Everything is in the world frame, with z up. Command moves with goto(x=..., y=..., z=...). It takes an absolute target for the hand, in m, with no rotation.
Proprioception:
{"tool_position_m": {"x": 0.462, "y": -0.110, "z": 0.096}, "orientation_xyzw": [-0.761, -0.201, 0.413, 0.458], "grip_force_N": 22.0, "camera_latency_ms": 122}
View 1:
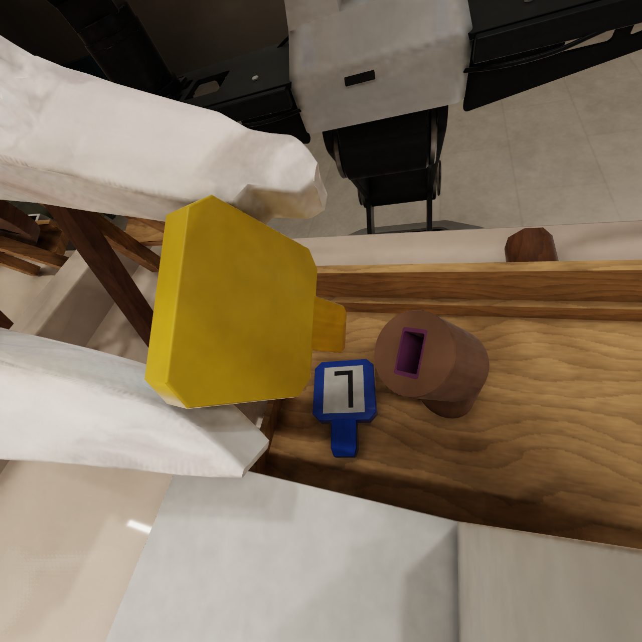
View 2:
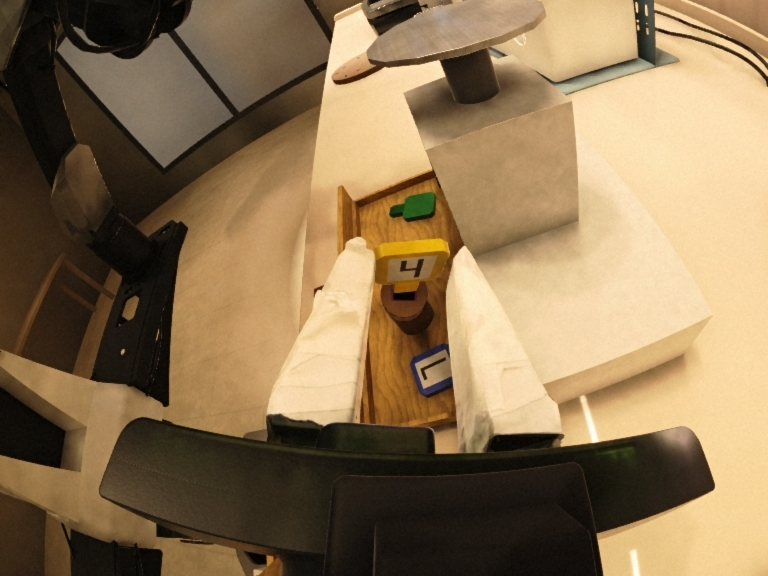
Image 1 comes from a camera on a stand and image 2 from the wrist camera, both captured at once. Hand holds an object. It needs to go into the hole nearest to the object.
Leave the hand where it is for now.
goto(x=0.462, y=-0.110, z=0.096)
